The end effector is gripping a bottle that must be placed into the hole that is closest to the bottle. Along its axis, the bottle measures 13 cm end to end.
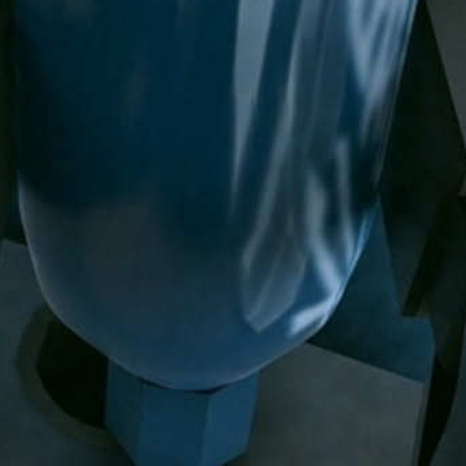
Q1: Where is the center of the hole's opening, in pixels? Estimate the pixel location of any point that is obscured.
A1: (111, 365)

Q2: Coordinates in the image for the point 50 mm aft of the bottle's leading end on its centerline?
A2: (207, 120)

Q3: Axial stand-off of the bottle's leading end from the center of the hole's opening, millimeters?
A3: 2.8 mm

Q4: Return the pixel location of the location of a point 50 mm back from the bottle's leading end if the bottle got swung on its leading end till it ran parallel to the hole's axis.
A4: (304, 156)

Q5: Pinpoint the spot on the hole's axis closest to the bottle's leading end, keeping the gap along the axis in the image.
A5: (116, 353)

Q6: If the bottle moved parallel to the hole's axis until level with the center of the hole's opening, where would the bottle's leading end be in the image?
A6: (174, 427)

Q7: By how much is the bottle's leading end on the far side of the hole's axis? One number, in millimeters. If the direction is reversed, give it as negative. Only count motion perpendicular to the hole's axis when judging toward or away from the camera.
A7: -5.6

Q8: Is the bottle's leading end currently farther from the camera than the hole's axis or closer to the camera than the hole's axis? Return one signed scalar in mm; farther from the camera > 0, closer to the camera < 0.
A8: -5.6

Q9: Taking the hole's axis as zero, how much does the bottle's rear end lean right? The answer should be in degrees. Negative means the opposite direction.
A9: -14

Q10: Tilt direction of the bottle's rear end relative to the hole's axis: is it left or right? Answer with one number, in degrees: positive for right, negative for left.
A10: -14

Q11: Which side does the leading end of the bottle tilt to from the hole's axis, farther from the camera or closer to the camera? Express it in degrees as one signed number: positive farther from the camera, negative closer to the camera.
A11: -1

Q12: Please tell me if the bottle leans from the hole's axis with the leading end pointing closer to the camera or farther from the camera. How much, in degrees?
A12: Closer, 1°

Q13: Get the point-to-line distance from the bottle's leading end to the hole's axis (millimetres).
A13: 13.3 mm
